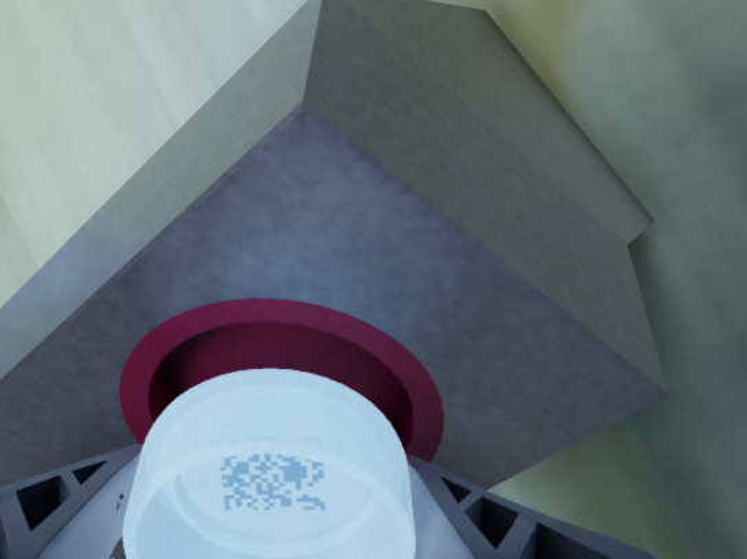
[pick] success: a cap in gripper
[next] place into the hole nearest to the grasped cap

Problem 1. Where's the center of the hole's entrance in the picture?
[279, 416]

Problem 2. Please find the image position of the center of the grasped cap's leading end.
[274, 464]

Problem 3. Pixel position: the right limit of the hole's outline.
[412, 436]

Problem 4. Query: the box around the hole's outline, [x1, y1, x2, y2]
[148, 321, 413, 496]

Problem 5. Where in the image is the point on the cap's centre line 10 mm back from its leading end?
[270, 531]

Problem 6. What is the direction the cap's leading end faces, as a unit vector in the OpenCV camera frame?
[0.02, -0.48, 0.88]

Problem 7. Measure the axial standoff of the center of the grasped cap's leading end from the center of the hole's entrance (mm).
11 mm

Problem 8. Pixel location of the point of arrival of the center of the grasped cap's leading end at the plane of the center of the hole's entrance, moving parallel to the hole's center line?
[285, 393]

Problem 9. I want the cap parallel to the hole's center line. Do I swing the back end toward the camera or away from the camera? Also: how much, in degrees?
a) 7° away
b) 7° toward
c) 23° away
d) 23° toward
a

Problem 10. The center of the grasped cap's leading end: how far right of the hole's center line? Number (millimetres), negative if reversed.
0

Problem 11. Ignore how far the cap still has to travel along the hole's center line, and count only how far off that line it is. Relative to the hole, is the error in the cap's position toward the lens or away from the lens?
Toward the lens

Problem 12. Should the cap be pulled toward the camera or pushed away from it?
pushed

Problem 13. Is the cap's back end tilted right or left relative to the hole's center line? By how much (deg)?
right, 3°
